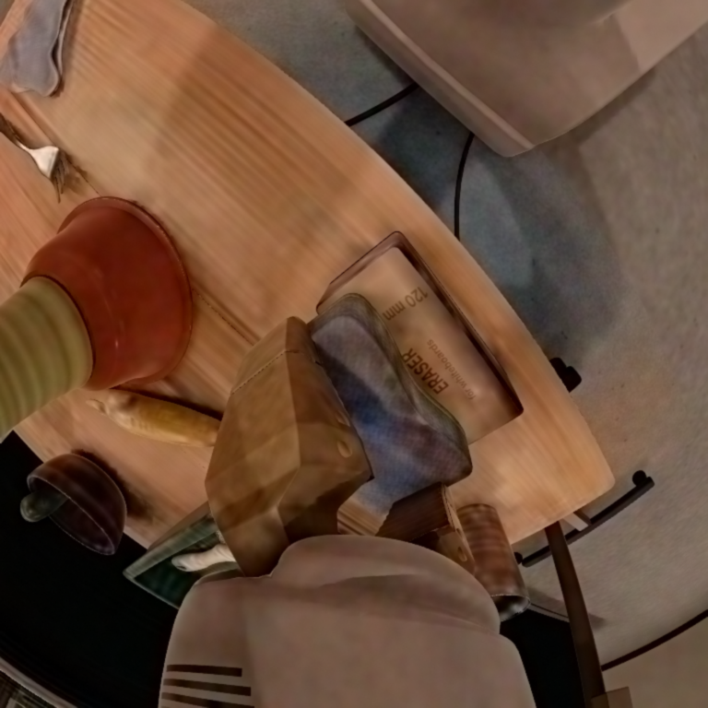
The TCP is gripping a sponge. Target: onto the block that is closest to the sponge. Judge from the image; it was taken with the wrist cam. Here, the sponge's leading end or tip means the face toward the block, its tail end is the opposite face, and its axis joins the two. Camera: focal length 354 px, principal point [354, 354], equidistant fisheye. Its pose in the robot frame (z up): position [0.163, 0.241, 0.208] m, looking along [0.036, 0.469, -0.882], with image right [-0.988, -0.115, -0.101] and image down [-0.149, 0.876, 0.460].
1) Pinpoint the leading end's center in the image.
[365, 404]
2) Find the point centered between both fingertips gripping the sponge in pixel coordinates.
[360, 412]
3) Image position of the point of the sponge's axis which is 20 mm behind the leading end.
[363, 425]
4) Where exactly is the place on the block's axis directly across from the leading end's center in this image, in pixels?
[430, 367]
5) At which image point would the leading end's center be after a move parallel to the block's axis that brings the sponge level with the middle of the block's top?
[365, 402]
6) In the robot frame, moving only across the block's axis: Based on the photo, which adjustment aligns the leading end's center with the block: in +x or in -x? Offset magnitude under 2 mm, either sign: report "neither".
-x
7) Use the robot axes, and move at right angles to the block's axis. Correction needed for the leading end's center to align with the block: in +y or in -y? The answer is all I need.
-y
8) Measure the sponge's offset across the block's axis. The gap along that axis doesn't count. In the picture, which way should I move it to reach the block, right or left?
right
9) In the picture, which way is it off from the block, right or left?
left
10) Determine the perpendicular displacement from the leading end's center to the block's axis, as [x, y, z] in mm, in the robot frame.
[-31.2, -29.5, 0.0]
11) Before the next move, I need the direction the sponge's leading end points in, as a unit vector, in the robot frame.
[0.01, 0.01, -1.00]
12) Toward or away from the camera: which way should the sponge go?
Toward the camera
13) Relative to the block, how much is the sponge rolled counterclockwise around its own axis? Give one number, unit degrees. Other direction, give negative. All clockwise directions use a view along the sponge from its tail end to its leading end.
-3
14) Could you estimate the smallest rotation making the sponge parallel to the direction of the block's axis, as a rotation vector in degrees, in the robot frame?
[-1, 0, 0]
